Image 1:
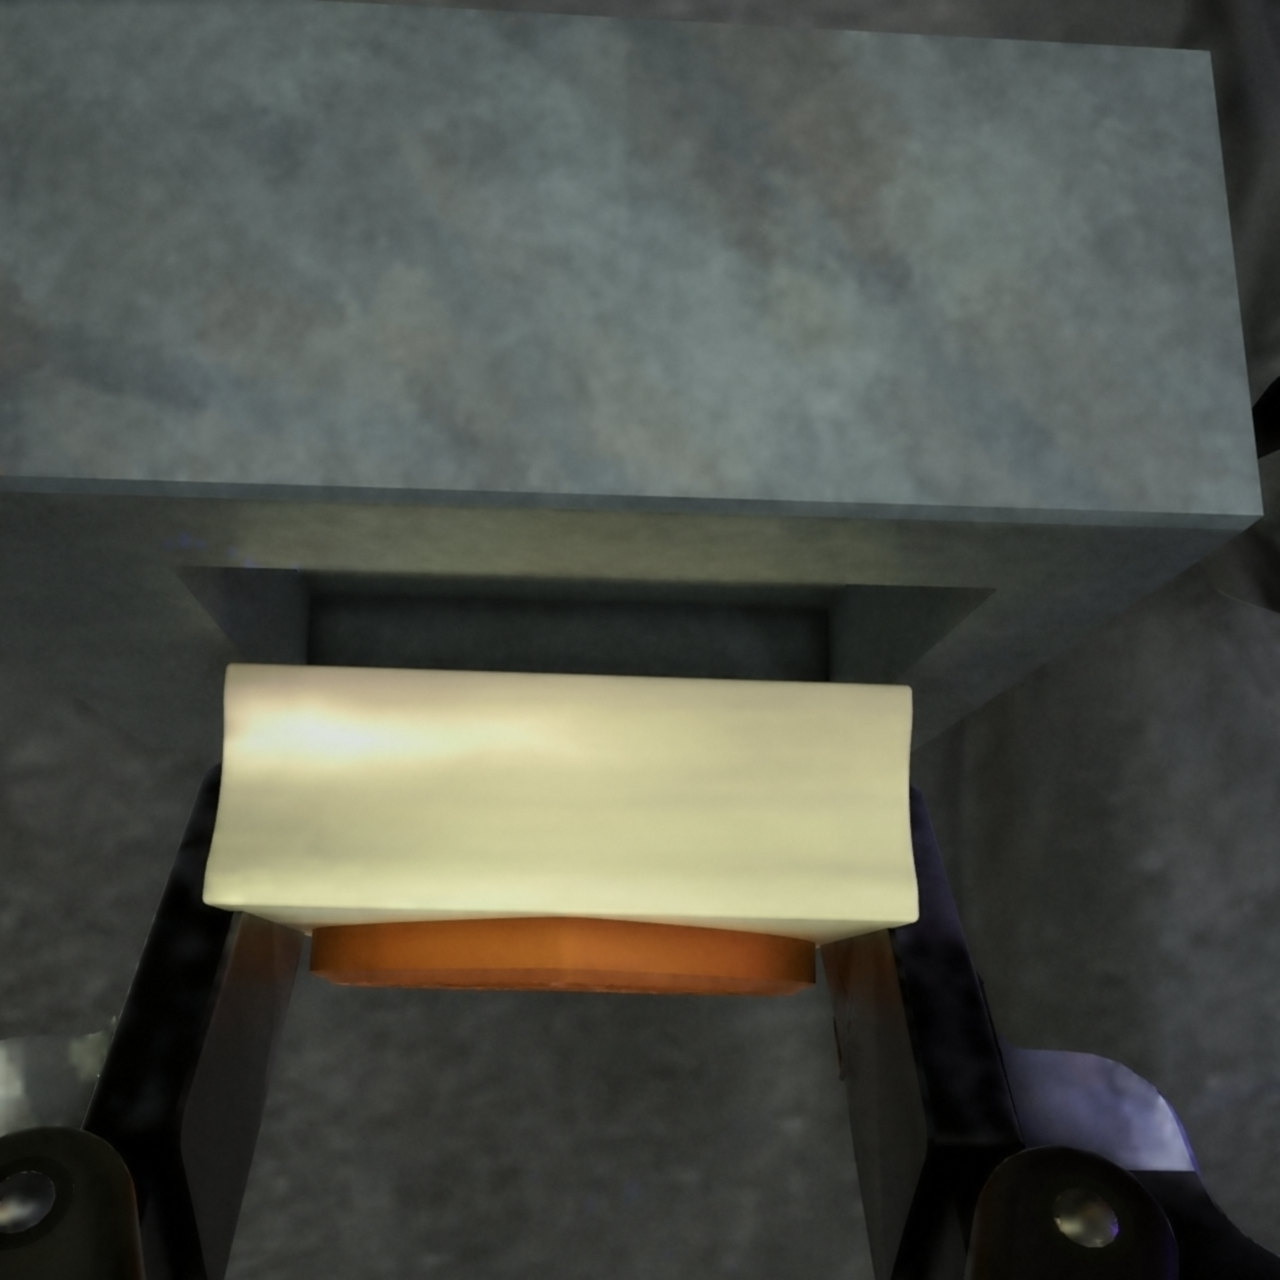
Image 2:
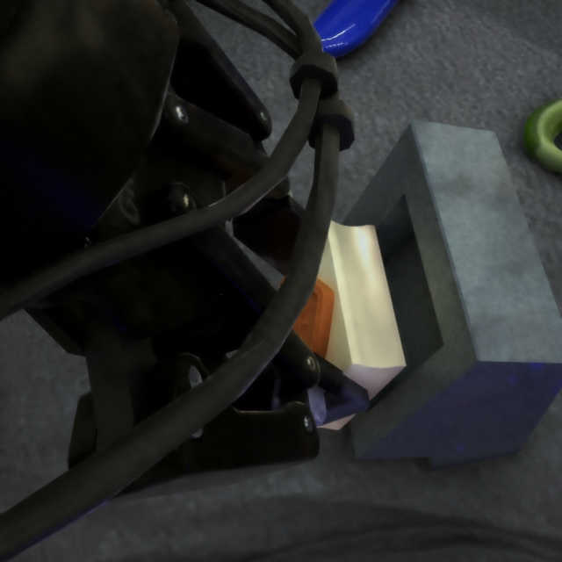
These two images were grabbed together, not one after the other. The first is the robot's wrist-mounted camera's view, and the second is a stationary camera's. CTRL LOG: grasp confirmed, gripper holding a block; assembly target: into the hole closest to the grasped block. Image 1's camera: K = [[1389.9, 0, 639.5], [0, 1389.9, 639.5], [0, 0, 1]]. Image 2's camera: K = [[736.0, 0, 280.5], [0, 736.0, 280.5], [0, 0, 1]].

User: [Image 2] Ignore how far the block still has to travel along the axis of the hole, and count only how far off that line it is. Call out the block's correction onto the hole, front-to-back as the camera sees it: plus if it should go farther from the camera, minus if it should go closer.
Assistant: -14.7 mm
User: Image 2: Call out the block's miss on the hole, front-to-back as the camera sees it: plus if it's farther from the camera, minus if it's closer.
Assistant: +14.7 mm
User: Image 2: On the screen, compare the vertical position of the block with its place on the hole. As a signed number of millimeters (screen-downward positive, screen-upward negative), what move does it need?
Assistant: -8.0 mm
